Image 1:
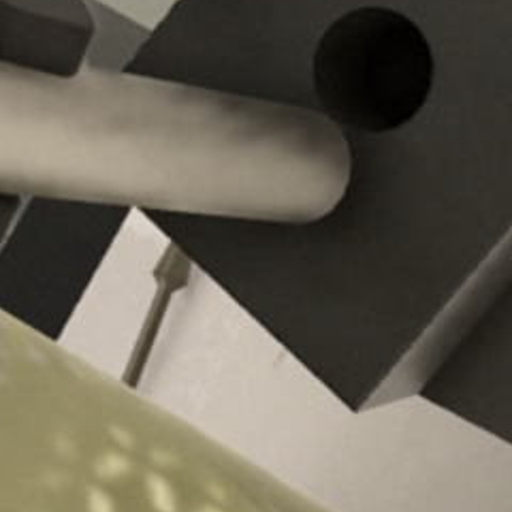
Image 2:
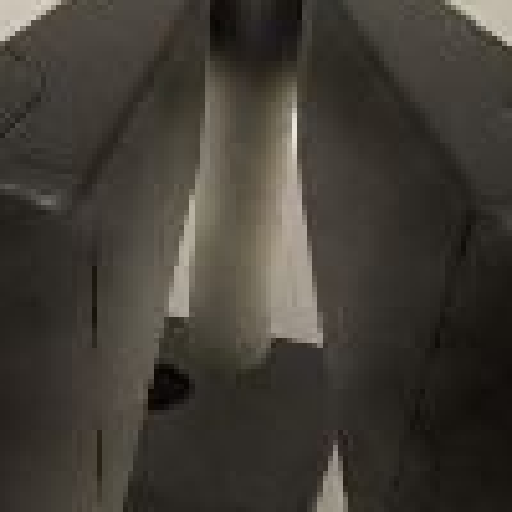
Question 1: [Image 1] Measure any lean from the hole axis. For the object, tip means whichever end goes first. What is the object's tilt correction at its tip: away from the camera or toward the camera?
The tip needs 9° away from the camera.
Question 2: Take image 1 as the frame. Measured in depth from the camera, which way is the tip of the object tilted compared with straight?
Toward the camera
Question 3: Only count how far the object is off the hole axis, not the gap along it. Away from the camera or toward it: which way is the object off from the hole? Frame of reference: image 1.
away
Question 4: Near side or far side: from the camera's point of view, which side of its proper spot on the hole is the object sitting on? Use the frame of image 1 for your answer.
Far side
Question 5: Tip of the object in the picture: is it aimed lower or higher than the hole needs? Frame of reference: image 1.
lower
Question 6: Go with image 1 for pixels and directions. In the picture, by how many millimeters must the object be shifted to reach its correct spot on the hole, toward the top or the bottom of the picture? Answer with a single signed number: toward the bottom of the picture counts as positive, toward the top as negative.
-8.3 mm
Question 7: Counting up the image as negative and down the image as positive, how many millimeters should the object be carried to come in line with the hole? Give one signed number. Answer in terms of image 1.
-8.3 mm
